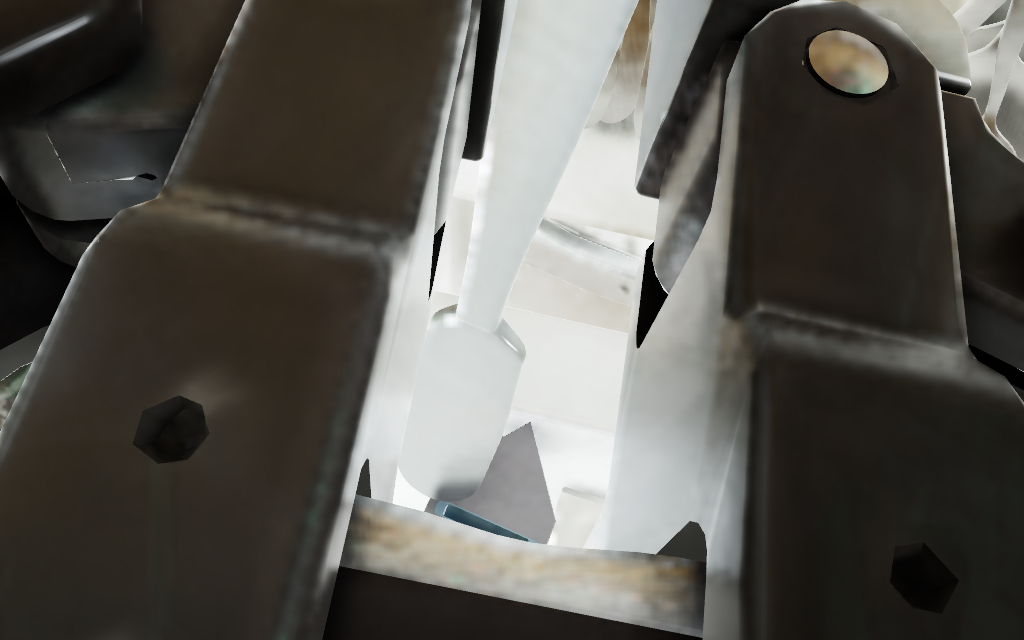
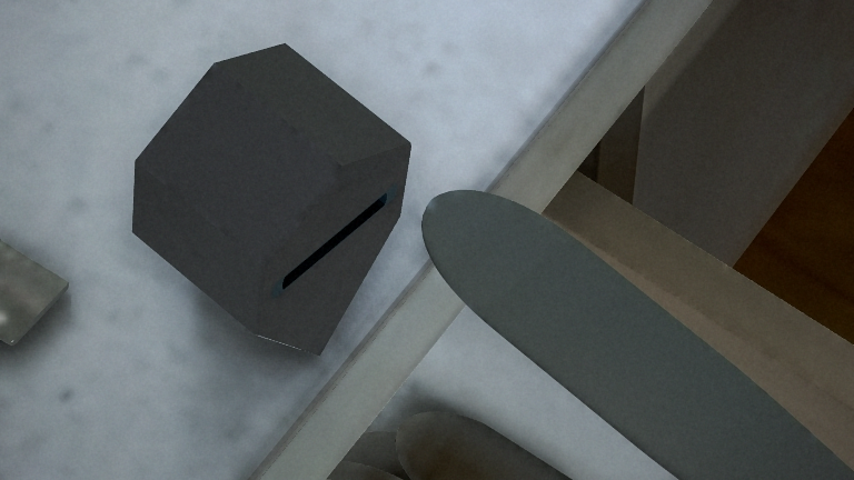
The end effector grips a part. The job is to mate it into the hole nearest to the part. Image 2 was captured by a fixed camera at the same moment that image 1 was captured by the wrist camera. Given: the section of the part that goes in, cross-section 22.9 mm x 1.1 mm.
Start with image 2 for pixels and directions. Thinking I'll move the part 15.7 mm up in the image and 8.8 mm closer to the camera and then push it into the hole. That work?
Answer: No. That move goes the wrong way. Move the part 15.7 mm down in the image and 8.8 mm closer to the camera. Then guide it straight in.

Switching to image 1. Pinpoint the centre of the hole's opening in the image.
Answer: (486, 527)

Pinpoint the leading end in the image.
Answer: (429, 496)

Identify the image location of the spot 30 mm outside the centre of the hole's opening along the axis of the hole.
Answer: (503, 494)

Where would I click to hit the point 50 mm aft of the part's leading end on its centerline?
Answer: (451, 427)

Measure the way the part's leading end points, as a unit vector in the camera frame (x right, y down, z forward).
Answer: [-0.18, 0.49, 0.85]

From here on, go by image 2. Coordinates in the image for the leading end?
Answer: (432, 200)

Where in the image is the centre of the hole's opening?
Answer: (335, 240)

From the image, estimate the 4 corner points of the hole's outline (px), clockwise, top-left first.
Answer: (283, 278), (387, 191), (385, 204), (281, 291)

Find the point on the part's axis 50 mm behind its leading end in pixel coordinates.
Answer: (654, 380)

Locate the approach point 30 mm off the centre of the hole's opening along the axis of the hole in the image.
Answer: (467, 348)

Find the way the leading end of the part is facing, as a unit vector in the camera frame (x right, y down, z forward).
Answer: [-0.73, -0.60, 0.32]

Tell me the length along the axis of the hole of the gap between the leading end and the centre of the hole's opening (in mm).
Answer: 5.8 mm

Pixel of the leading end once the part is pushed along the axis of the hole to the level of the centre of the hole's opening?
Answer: (407, 179)

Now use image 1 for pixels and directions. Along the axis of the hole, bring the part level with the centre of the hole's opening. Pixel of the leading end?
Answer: (427, 502)
